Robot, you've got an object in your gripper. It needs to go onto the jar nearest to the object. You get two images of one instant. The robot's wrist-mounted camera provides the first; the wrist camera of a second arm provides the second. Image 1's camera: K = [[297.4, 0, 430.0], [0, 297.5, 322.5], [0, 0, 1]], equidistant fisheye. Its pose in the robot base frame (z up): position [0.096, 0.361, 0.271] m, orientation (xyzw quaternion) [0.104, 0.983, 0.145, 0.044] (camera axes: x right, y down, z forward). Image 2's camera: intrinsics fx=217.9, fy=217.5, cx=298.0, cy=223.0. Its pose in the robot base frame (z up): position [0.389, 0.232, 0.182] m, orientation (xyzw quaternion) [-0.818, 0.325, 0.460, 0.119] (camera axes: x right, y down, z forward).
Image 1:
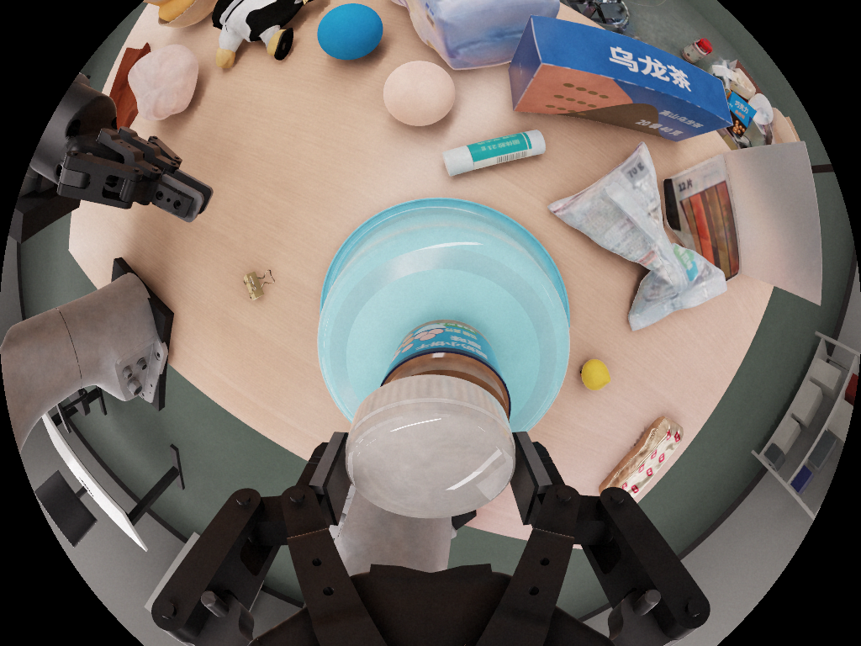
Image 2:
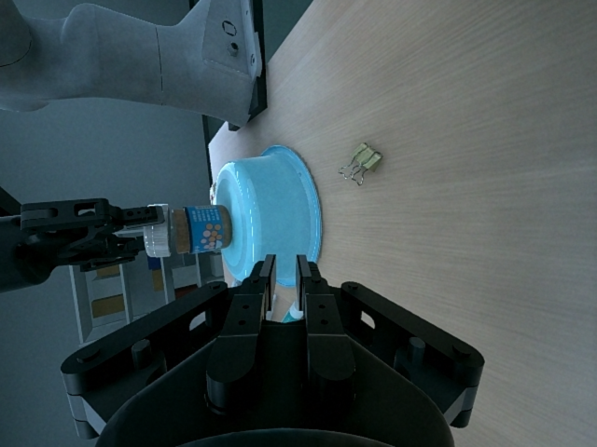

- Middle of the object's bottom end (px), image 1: [430, 438]
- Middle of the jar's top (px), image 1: [442, 429]
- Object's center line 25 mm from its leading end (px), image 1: [430, 483]
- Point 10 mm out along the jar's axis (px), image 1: [442, 442]
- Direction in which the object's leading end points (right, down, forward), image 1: [0.00, -0.40, 0.92]
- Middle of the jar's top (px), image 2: [174, 231]
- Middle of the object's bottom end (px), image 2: [169, 230]
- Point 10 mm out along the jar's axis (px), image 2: [166, 232]
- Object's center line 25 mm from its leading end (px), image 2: [147, 231]
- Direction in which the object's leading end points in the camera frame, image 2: [0.89, -0.03, 0.46]
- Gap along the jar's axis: 6.5 mm
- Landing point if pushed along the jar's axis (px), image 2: [174, 229]
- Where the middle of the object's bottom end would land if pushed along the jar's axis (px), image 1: [431, 429]

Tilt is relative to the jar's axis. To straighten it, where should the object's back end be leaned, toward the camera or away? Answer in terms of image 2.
It should be leaned toward the camera.

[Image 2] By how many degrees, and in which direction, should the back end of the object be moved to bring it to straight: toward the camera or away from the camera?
6°, toward the camera

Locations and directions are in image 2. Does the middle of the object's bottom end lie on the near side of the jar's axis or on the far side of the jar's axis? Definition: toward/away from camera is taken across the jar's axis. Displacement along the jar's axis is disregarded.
Near side

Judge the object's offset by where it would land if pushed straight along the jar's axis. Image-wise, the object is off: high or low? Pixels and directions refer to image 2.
High

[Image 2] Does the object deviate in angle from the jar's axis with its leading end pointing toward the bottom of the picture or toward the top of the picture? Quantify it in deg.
Down, 4 deg
